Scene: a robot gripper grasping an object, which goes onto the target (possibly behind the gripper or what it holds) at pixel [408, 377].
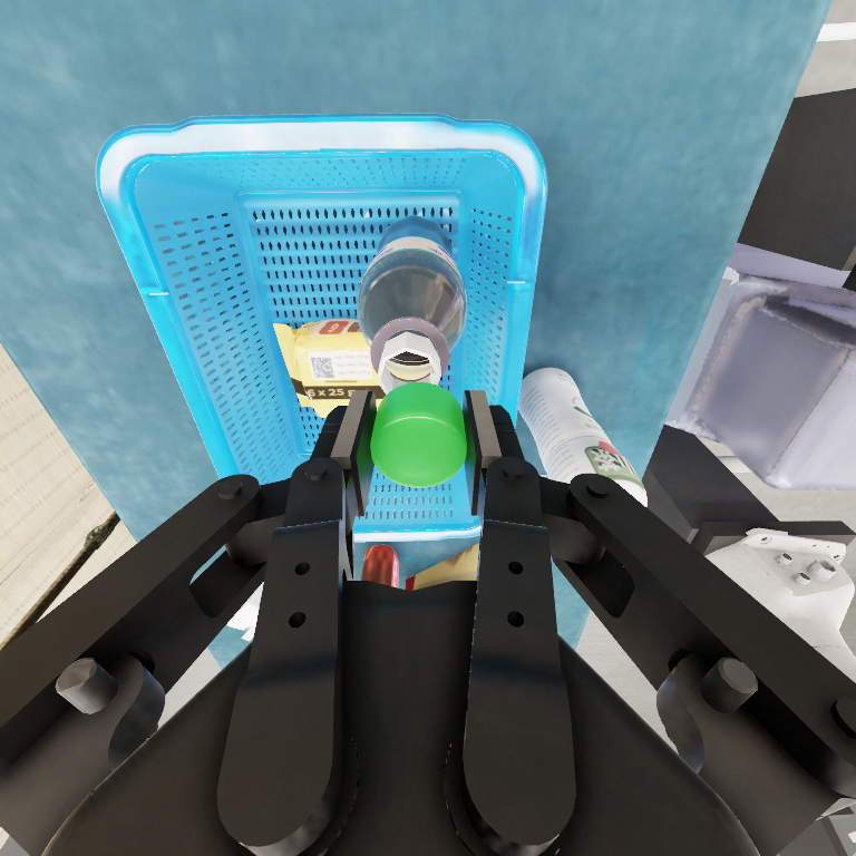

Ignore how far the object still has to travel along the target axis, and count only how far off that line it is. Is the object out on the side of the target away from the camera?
Yes
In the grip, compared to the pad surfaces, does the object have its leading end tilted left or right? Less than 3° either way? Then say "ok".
ok
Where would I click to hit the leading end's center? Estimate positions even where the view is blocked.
(419, 420)
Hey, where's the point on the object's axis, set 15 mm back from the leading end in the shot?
(418, 446)
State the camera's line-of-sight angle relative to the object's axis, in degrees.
33.6°
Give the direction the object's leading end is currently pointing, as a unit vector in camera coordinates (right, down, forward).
[0.01, -0.57, 0.82]
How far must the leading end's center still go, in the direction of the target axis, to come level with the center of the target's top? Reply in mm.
22.1 mm
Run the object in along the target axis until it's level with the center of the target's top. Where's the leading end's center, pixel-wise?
(420, 389)
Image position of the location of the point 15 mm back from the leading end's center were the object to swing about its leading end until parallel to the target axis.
(419, 446)
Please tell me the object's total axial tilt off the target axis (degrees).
1.2°
